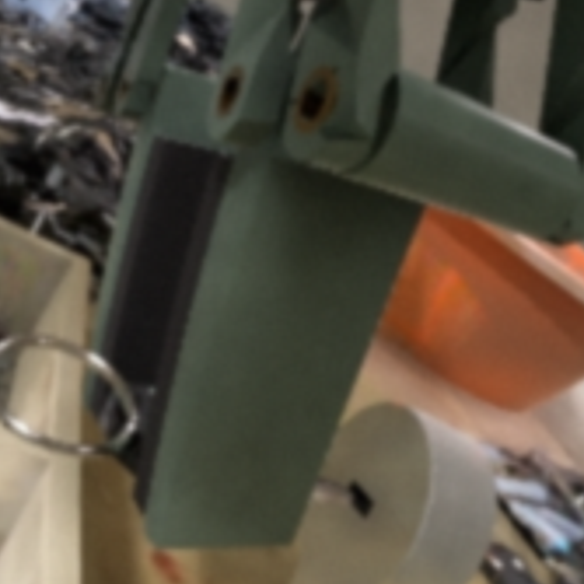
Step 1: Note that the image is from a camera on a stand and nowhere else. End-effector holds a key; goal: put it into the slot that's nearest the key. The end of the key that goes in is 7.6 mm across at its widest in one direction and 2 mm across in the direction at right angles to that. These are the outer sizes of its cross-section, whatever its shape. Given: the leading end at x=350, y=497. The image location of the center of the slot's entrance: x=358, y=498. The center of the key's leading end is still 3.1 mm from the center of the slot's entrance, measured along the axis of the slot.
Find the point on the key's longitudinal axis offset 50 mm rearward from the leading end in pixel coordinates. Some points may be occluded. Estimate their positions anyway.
x=137, y=432
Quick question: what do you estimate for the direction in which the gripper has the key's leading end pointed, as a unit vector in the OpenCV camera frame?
[0.63, 0.27, 0.73]
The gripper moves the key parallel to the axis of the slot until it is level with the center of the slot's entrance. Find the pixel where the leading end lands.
x=362, y=501
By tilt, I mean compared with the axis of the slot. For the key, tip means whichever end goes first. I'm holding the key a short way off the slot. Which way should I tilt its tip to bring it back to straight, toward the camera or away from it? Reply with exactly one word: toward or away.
toward
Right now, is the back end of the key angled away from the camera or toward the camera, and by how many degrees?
Toward the camera, 10.9 degrees
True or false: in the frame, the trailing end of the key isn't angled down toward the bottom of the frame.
False
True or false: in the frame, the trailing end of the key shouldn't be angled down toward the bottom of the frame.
True
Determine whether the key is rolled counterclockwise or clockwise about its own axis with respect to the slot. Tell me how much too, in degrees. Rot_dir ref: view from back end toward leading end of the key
Unclear from this view: probably between 37.0 degrees clockwise and 1.0 degrees counterclockwise. I'd look again from closer, or from another side.
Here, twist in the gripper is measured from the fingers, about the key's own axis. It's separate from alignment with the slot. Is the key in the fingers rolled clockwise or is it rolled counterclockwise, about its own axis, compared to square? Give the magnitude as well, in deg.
Hard to tell from this view: probably between 37.0 degrees clockwise and 1.0 degrees counterclockwise. A closer look or another angle would help.
